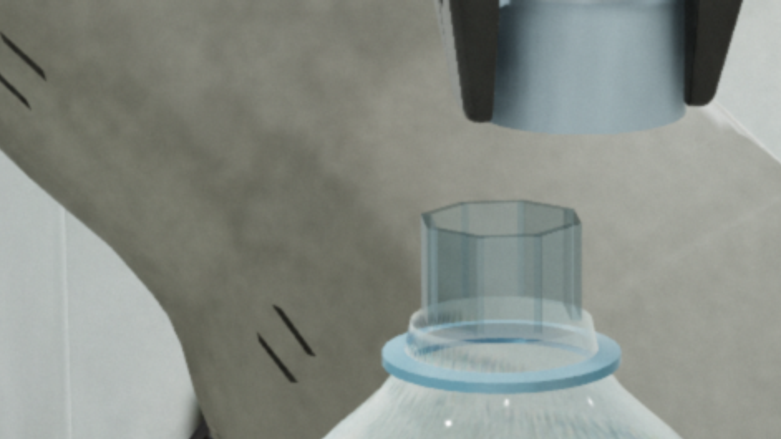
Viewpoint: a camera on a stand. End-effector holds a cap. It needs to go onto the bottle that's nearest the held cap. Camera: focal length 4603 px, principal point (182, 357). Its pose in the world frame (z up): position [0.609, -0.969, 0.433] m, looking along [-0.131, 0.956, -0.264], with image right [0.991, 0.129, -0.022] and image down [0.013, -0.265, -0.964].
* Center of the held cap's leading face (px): (580, 110)
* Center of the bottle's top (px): (500, 218)
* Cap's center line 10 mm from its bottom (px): (581, 38)
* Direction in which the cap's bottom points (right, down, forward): [0.01, 0.96, 0.28]
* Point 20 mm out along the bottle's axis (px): (500, 75)
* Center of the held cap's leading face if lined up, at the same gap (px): (500, 110)
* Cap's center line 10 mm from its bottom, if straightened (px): (580, 38)
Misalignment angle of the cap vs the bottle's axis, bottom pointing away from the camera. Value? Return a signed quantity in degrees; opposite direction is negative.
1
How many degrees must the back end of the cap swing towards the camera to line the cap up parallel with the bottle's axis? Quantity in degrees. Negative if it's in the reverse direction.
-1
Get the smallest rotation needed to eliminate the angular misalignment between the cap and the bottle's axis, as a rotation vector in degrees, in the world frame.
[-1, -1, 0]
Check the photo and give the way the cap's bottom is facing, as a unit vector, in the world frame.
[-0.01, 0.01, -1.00]
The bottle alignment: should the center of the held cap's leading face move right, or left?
Left
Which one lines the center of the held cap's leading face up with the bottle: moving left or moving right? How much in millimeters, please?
Left, 11 mm
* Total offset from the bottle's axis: 11 mm
